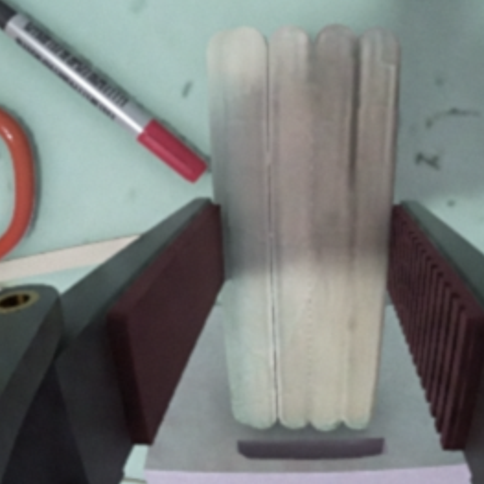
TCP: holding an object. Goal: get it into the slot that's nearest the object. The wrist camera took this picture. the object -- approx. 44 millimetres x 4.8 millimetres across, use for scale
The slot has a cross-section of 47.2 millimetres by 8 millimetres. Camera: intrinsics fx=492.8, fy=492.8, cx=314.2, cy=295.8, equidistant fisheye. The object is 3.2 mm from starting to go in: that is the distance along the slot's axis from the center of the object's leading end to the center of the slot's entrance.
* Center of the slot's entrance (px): (312, 449)
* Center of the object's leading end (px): (303, 425)
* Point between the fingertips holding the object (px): (305, 242)
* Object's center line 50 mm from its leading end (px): (303, 282)
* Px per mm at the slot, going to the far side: 2.5
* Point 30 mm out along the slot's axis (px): (315, 381)
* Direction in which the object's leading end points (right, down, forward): [-0.01, 0.89, 0.46]
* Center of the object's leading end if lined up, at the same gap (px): (312, 443)
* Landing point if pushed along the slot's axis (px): (303, 431)
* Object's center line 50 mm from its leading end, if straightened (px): (307, 294)

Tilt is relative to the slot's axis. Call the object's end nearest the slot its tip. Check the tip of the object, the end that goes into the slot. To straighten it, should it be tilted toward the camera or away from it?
Away from it

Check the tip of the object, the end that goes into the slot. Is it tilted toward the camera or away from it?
Toward the camera

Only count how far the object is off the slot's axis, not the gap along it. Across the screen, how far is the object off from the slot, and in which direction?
2.9 mm to the left

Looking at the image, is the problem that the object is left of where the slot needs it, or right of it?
It's left of it.

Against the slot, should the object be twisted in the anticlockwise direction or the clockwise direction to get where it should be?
anticlockwise

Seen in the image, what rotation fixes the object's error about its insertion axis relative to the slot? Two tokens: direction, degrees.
anticlockwise 3

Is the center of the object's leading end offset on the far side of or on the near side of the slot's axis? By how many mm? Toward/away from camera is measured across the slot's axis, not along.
Far side, 7.1 mm

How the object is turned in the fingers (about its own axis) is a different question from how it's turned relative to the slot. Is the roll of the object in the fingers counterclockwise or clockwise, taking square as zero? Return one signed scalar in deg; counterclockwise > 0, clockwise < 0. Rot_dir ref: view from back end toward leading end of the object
0

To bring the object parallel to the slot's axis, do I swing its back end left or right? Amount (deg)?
Right, 1°
